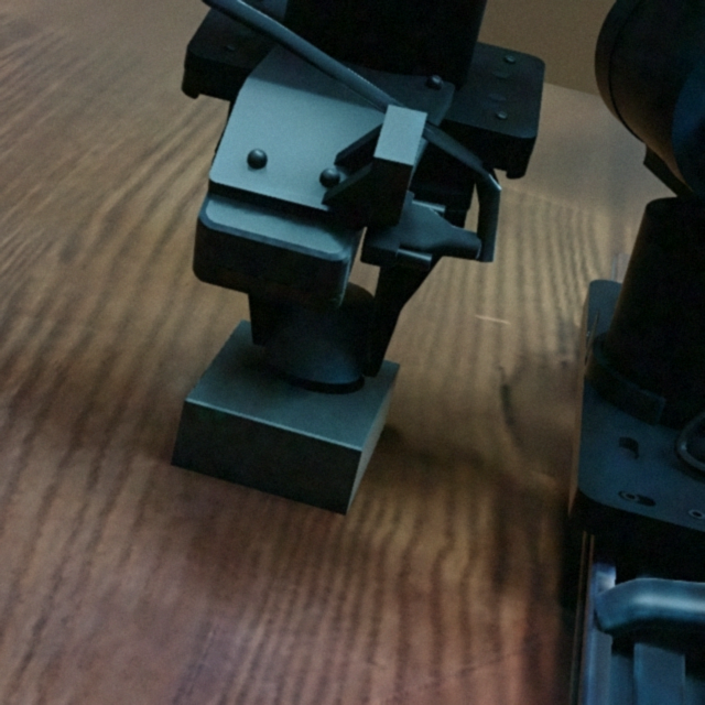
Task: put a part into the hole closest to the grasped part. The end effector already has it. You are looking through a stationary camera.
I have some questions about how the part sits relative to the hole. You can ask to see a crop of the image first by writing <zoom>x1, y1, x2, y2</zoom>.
<zoom>190, 260, 420, 490</zoom>
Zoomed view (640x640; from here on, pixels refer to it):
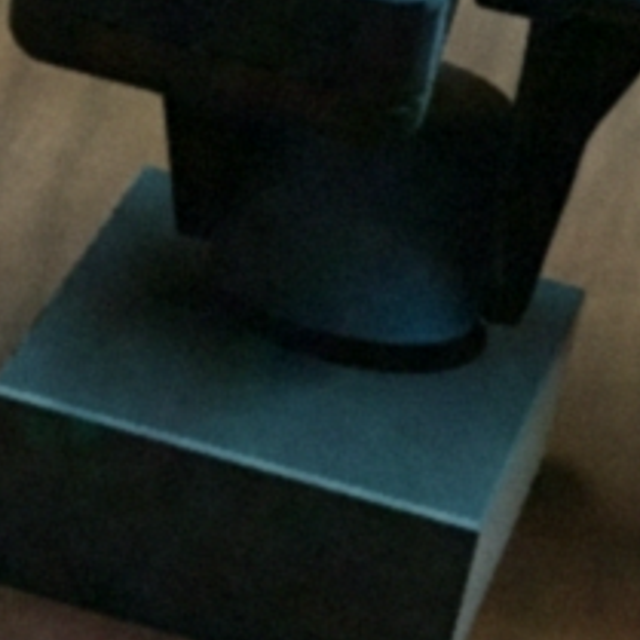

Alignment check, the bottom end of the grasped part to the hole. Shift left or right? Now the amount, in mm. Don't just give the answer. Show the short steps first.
Bottom at (337, 291), hole at (349, 309)
Gap along the axis ≈ 2.3 mm
Pushed straight in, it lands at (333, 309)
Its miss has a component of 15.6 px left
Scale that way ≈ 8.65 px/mm
Offset = 15.6 / 8.65 = 1.8 mm
Answer: 1.8 mm right

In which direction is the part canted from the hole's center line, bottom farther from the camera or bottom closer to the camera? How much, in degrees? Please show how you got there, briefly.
If it were straight, the part would be seen about 67° from end-on
It's seen about 73° from end-on
Its top leans 73 - 67 = 6° farther from the camera, so its bottom points closer to the camera
Answer: 6 deg closer

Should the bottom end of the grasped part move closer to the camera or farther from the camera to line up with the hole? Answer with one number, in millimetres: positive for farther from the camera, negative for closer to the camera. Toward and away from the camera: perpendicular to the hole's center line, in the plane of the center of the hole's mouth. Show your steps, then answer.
Bottom at (337, 291), hole at (349, 309)
Gap along the axis ≈ 2.3 mm
Pushed straight in, it lands at (333, 309)
Its miss has a component of 3.5 px closer to the camera
Scale that way ≈ 3.35 px/mm
Offset = 3.5 / 3.35 = 1.0 mm
Answer: +1.0
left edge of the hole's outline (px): (211, 276)
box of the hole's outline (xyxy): [211, 248, 486, 373]
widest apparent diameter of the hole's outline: 284 px
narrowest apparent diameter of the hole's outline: 110 px
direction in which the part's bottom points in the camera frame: [-0.22, 0.93, 0.29]
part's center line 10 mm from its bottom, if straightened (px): (356, 213)
